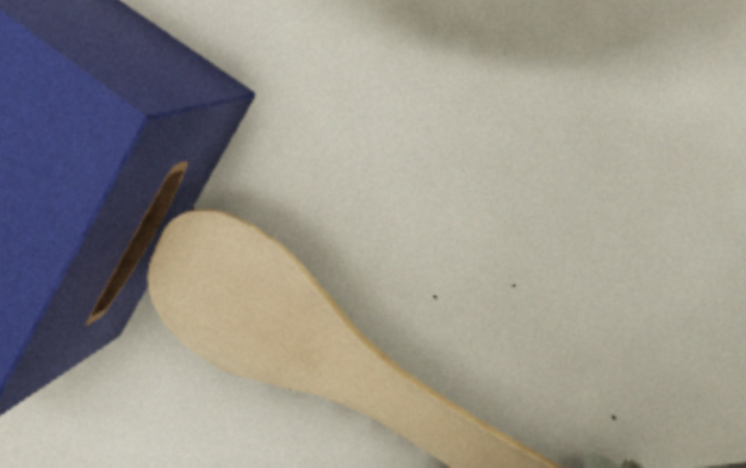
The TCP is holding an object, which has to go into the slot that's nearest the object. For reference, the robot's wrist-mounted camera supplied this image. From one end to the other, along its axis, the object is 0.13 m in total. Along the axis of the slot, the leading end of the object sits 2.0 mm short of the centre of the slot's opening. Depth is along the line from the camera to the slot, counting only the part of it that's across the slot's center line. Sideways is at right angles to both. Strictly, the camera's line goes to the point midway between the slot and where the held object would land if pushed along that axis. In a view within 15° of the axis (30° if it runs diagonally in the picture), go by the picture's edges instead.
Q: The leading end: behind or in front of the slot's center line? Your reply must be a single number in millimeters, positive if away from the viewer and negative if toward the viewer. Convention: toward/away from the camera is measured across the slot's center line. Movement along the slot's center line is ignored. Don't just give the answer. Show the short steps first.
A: Leading end at [157, 244], slot at [140, 241]
Gap along the axis ≈ 2.0 mm
Pushed straight in, it lands at [150, 238]
Its miss has a component of 5.8 px away from the viewer
Scale that way ≈ 1.39 px/mm
Offset = 5.8 / 1.39 = 4.2 mm
Answer: 4.2
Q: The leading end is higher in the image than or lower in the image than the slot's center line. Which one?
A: Higher
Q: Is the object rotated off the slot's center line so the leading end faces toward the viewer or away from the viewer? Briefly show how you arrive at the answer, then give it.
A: If it were straight, the object would be seen about 74° from end-on
It's seen about 71° from end-on
Its rear end leans 74 - 71 = 3° toward the viewer, so its leading end points away from the viewer
Answer: Away
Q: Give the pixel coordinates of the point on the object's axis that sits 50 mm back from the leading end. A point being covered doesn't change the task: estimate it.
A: [370, 380]
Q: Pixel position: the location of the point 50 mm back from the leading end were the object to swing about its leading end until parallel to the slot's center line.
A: [357, 402]
